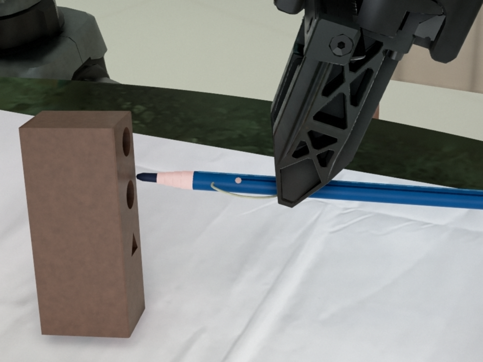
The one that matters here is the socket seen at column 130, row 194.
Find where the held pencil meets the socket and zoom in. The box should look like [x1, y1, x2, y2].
[110, 110, 210, 210]
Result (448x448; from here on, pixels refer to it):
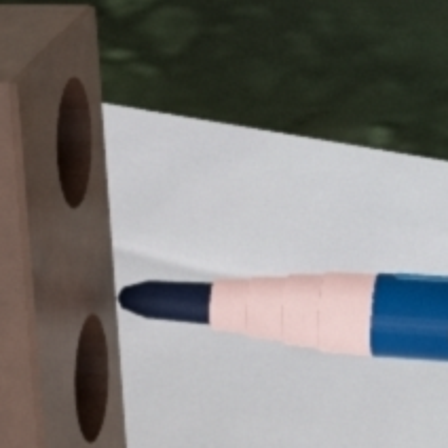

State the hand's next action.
Tilt the held pencil's rear end 3° up in the image and 5° toward the camera, pivoting on its leading end. Shift the held pencil 7 mm down in the image and 4 mm toward the camera. Then slide it straight in.
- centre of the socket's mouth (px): [91, 378]
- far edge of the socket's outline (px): [108, 378]
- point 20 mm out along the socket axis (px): [332, 382]
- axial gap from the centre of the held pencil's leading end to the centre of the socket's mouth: 1 mm
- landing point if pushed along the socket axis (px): [104, 297]
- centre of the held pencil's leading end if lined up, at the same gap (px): [105, 378]
